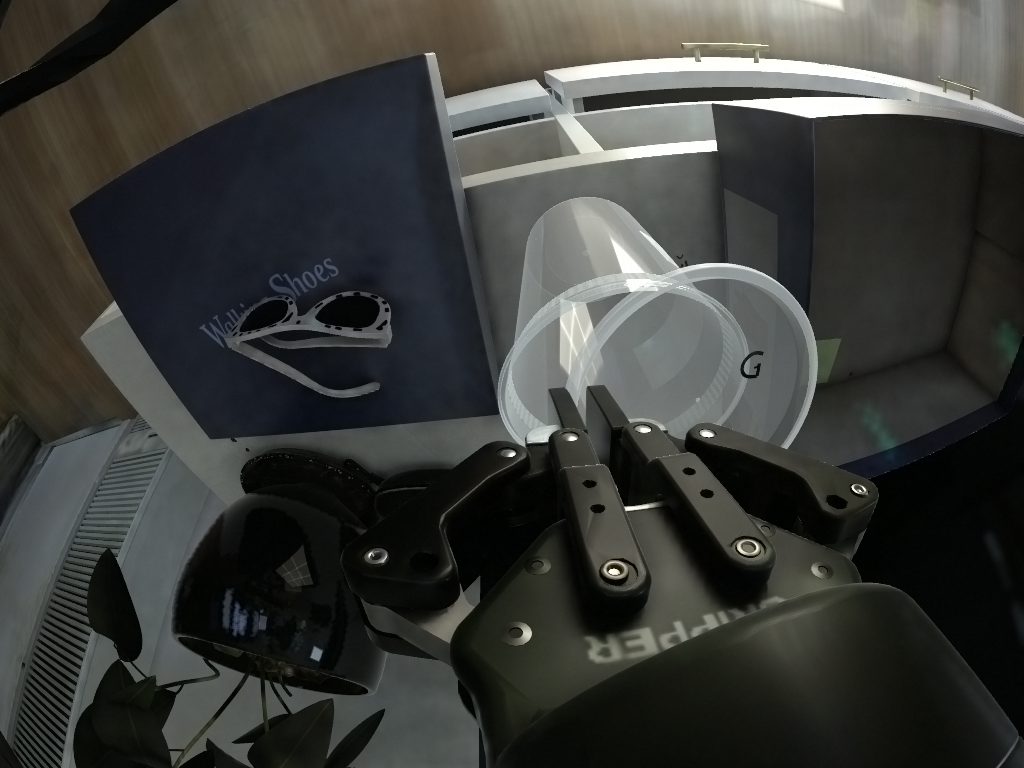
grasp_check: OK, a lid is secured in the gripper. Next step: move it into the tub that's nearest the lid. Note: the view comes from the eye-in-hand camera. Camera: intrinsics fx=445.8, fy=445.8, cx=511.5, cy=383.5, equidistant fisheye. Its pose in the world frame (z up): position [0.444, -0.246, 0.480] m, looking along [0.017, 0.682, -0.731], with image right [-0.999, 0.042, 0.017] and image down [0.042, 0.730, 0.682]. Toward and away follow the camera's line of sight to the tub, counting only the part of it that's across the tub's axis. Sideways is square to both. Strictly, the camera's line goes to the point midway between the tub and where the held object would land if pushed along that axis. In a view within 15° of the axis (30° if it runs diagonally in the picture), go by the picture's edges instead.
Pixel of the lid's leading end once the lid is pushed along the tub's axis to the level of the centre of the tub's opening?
[685, 372]
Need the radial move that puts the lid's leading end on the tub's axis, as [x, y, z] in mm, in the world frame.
[24.8, 13.2, 0.0]
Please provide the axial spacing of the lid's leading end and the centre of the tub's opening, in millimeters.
16.7 mm
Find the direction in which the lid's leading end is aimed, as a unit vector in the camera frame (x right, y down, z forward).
[-0.05, -0.46, 0.89]
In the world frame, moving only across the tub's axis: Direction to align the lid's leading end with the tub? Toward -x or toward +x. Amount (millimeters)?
+x, 24.8 mm
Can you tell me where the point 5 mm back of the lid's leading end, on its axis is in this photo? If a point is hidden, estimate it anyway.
[702, 405]
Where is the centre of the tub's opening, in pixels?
[628, 396]
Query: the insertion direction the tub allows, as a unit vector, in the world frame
[0.00, 0.00, -1.00]
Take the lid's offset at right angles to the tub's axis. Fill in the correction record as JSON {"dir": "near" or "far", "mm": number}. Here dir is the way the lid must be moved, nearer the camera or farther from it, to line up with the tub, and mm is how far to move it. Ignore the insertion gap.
{"dir": "far", "mm": 1.6}
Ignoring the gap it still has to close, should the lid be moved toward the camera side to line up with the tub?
No
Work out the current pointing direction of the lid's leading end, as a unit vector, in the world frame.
[0.04, 0.27, -0.96]
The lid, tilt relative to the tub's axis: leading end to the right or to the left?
left
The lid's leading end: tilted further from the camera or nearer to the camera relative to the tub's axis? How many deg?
further, 13 deg
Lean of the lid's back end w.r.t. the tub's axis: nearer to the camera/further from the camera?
nearer
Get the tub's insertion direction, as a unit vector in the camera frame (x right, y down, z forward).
[-0.02, -0.68, 0.73]
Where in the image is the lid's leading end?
[697, 399]
